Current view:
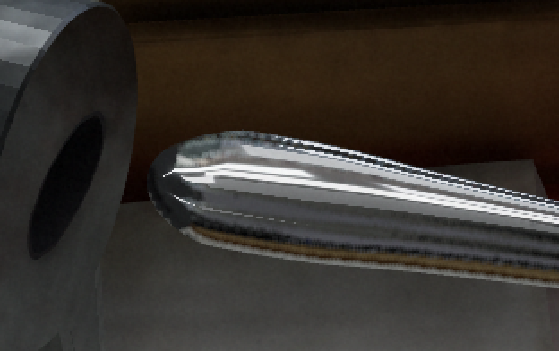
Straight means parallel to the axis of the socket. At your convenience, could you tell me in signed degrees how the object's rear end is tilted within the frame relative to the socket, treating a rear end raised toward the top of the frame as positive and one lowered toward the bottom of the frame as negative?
+3°
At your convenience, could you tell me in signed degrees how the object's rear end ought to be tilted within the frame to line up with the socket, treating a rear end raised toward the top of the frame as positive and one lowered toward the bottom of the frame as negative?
-3°
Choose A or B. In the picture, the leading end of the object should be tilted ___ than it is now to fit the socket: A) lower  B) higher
B
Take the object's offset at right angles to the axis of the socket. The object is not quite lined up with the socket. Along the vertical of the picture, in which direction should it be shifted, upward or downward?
Downward
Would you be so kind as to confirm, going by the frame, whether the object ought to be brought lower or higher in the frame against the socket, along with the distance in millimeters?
Lower, 4.7 mm
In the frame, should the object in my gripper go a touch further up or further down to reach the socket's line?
down
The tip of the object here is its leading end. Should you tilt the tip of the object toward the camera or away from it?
toward
